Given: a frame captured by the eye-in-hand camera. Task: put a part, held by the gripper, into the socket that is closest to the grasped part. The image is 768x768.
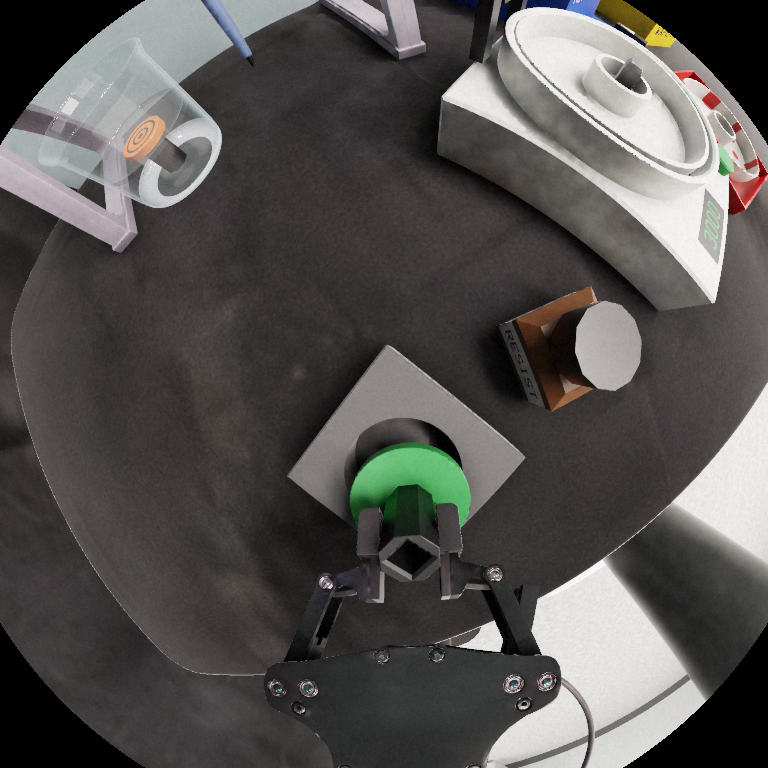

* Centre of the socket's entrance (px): [403, 475]
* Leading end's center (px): [410, 497]
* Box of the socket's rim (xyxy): [344, 417, 462, 526]
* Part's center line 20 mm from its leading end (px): [410, 518]
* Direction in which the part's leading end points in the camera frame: [0.08, -0.10, 0.99]
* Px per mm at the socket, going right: 2.1
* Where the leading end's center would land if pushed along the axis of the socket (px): [410, 493]
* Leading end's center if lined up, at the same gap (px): [402, 479]

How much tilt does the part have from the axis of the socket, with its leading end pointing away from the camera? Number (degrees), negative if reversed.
-1

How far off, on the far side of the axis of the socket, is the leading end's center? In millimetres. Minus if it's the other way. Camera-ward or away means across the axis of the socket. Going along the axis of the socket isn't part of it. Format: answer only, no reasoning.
9

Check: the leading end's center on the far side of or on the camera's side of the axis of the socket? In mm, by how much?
9 mm to the far side
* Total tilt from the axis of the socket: 1 deg
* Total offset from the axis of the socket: 10 mm
